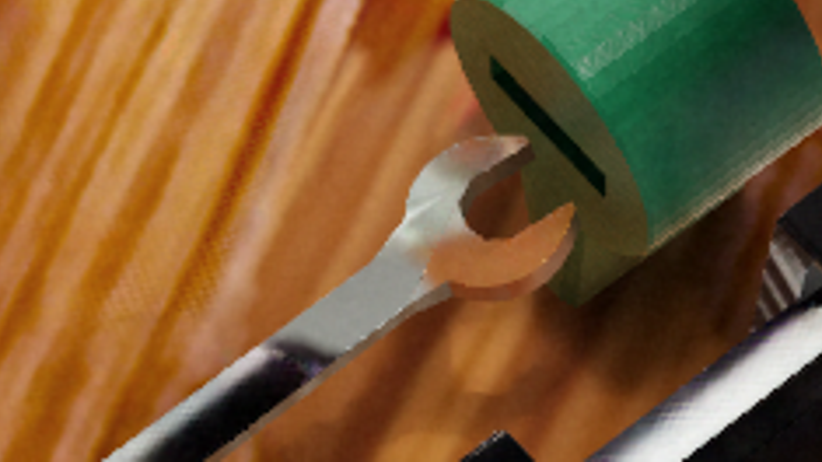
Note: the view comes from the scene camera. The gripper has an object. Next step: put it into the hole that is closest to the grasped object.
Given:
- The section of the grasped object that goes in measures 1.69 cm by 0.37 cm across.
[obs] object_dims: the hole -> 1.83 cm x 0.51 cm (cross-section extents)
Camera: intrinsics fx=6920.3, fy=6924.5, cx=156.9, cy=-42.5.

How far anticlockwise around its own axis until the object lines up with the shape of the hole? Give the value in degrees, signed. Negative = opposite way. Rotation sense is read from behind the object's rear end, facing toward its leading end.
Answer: -3

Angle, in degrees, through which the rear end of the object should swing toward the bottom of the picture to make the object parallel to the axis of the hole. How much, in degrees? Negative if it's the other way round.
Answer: 0

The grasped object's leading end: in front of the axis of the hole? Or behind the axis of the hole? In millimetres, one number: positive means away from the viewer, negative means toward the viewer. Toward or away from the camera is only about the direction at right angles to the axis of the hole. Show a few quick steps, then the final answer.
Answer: Leading end at [553, 174], hole at [548, 126]
Gap along the axis ≈ 1.5 mm
Pushed straight in, it lands at [565, 166]
Its miss has a component of 9.4 px away from the viewer
Scale that way ≈ 2.99 px/mm
Offset = 9.4 / 2.99 = 3.1 mm
So: 3.1

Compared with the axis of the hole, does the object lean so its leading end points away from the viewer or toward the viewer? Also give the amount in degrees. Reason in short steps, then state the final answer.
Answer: If it were straight, the object would be seen about 73° from end-on
It's seen about 82° from end-on
Its rear end leans 82 - 73 = 9° away from the viewer, so its leading end points toward the viewer
So: 9° toward
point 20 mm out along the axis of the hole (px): [392, 238]
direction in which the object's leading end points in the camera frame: [0.81, -0.58, 0.11]
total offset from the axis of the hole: 5.3 mm
